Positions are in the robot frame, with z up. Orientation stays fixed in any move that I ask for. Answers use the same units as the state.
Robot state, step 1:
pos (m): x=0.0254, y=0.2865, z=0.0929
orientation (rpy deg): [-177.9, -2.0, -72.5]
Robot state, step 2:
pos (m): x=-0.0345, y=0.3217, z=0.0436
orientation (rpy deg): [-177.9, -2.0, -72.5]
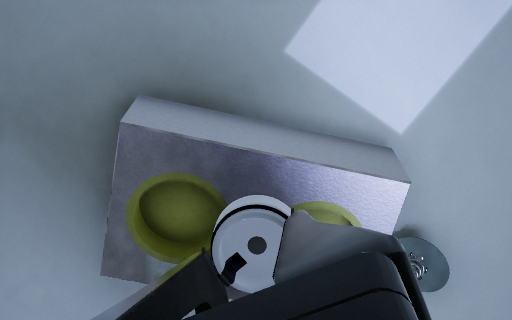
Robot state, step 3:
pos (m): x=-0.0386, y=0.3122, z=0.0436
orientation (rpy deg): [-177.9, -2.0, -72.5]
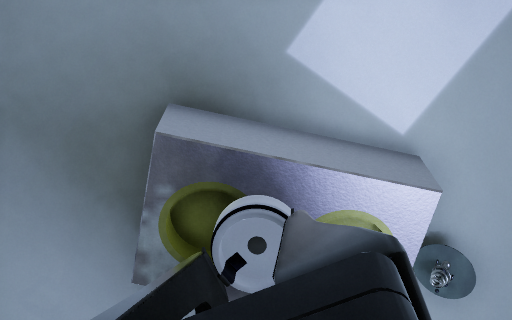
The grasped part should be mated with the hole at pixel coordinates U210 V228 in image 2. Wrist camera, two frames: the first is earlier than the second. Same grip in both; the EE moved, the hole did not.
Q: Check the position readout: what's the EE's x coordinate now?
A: -0.0386
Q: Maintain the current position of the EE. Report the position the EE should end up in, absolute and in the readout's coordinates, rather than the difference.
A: x=-0.0386, y=0.3122, z=0.0436
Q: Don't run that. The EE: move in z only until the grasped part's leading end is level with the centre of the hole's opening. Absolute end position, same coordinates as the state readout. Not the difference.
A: x=-0.0386, y=0.3122, z=0.0382
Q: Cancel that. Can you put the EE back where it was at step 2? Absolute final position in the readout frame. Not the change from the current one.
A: x=-0.0345, y=0.3217, z=0.0436
